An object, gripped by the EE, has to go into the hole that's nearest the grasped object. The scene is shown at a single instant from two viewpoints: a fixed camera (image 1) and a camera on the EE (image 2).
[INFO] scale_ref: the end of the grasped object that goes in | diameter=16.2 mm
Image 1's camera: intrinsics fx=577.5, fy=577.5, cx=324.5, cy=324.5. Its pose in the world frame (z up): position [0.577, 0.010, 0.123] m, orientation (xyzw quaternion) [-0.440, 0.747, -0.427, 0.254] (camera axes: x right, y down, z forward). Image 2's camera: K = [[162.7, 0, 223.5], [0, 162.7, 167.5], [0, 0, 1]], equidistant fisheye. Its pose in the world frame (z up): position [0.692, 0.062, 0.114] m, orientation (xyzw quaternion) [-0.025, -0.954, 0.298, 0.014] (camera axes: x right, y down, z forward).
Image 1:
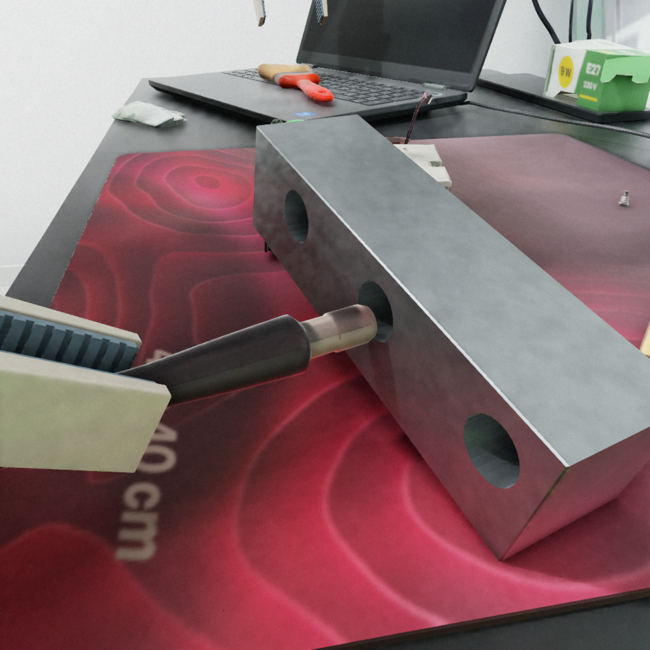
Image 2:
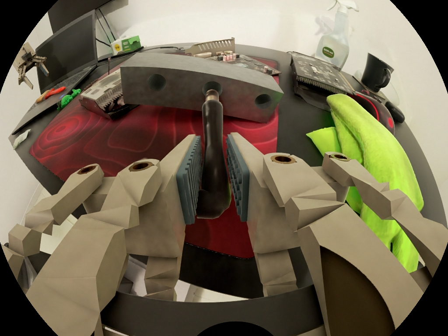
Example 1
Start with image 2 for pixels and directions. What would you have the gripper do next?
Move the object 2.9 mm toward the viewer. Then slide it straight in.
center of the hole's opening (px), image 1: [374, 311]
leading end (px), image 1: [368, 321]
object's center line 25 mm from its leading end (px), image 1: [288, 345]
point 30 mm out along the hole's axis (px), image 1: [277, 339]
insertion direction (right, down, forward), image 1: [0.88, -0.25, 0.42]
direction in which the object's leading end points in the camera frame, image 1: [0.88, -0.25, 0.41]
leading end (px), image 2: [212, 93]
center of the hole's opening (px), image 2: [212, 89]
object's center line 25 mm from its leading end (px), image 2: [212, 109]
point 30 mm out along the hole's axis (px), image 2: [212, 108]
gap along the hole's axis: 1.9 mm
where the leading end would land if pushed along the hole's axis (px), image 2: [212, 92]
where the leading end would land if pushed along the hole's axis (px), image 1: [373, 320]
